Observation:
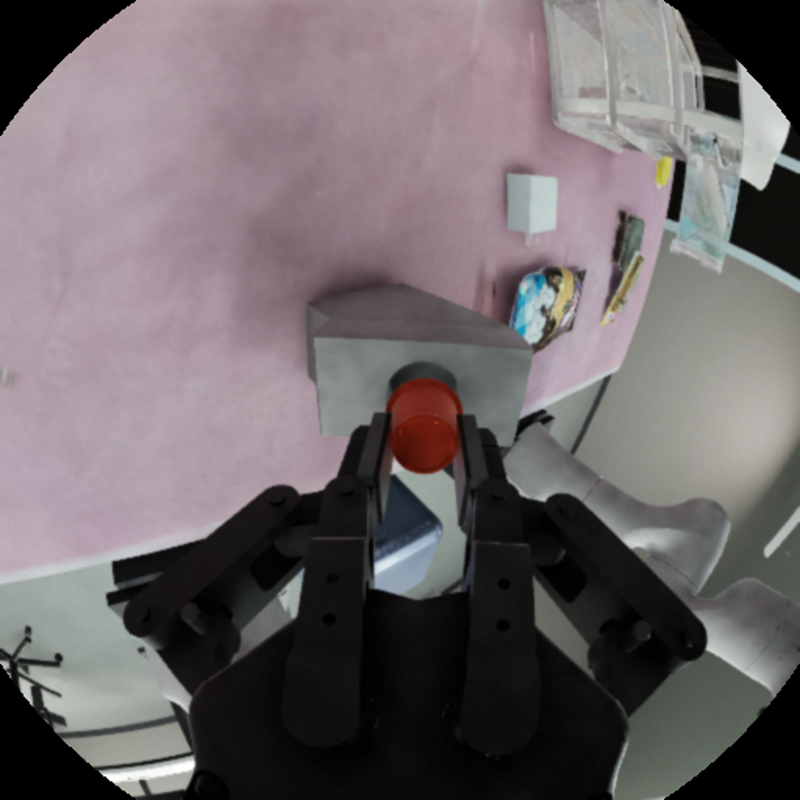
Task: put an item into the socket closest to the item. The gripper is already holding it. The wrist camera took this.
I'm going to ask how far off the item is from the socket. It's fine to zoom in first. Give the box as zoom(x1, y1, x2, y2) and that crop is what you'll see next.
zoom(350, 310, 540, 500)
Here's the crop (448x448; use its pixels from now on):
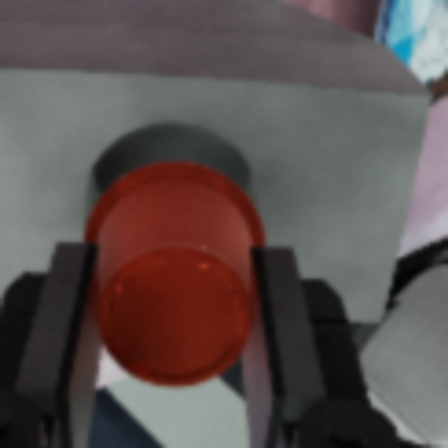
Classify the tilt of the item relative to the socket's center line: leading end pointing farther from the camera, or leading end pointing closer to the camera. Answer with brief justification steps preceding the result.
If it were straight, the item would be seen about 30° from end-on
It's seen about 20° from end-on
Its tail end leans 30 - 20 = 10° closer to the camera, so its leading end points farther from the camera
So: Farther
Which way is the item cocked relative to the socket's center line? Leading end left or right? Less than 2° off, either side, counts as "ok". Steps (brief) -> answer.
Leading end at (174, 248)
20 mm back along its center line: (174, 295)
If it were straight, that would be at (174, 316)
The difference has a component of 0.5 px right
At about 6.76 px/mm, that's 0.5 / 6.76 = 0.1 mm
Its tail end leans asin(0.1 / 20) = 0° that way
So: ok
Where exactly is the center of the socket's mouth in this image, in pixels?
(171, 204)
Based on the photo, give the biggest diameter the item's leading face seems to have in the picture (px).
181 px
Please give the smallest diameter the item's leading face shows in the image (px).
169 px
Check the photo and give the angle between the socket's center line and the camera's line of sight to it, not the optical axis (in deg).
27°
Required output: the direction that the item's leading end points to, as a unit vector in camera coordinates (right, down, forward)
[0.07, -0.31, 0.95]
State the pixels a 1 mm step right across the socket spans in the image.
5.3
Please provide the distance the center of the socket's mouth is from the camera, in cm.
14.6 cm
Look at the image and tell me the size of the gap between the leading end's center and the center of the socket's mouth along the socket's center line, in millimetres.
15.9 mm
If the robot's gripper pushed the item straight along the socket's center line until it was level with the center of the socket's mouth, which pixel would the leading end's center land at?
(174, 205)
